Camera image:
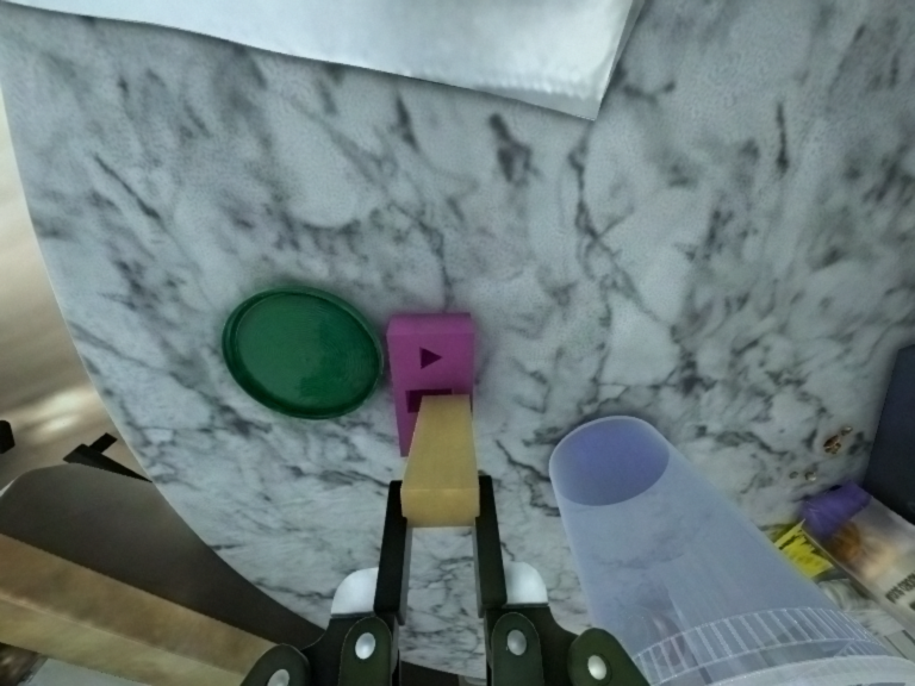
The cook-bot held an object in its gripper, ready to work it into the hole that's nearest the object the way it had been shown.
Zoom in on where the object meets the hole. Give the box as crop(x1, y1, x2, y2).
crop(290, 310, 590, 610)
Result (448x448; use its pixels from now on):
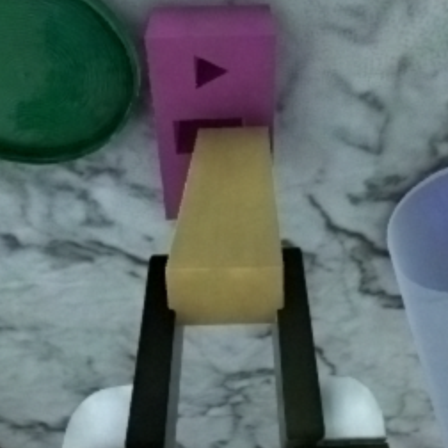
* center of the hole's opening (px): (209, 136)
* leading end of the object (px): (233, 145)
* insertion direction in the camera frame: [-0.06, -0.47, 0.88]
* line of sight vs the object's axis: 26 deg
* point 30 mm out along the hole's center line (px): (208, 195)
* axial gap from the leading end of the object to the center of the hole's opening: 5.4 mm
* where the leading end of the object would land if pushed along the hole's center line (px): (233, 136)
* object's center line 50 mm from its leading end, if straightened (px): (239, 264)
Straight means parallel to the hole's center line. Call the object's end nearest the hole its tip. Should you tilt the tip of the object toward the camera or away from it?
toward
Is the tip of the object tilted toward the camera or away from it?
away
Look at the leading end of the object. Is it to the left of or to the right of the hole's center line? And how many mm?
right, 8.9 mm
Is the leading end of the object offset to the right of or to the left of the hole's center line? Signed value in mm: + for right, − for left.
8.9
